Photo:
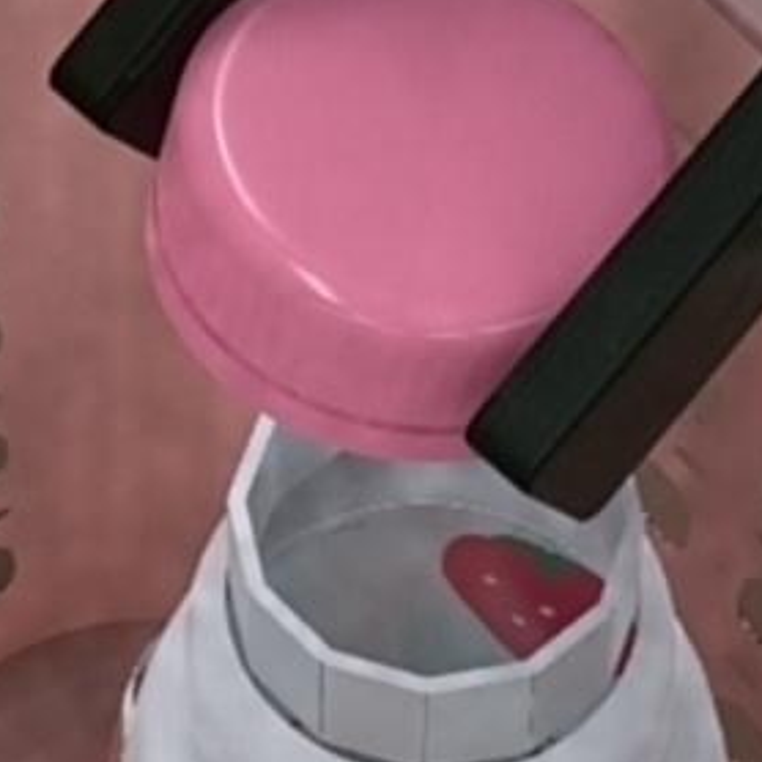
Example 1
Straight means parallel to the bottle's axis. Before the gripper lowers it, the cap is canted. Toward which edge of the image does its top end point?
Right

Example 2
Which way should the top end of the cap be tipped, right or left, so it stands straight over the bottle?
It should be tipped left.

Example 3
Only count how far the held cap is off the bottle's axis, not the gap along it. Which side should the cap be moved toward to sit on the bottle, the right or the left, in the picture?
right

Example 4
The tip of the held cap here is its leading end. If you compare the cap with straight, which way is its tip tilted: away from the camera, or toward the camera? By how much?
Toward the camera, 5.3 degrees

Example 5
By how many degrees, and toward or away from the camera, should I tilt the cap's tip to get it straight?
5.3 degrees, away from the camera.

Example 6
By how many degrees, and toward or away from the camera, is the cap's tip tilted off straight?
5.3 degrees, toward the camera.

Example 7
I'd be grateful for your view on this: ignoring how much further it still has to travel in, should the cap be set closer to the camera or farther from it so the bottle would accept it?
closer

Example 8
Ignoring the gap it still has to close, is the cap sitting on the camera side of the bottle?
No

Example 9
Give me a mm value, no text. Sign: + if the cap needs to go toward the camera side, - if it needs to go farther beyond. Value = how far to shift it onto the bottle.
4.4
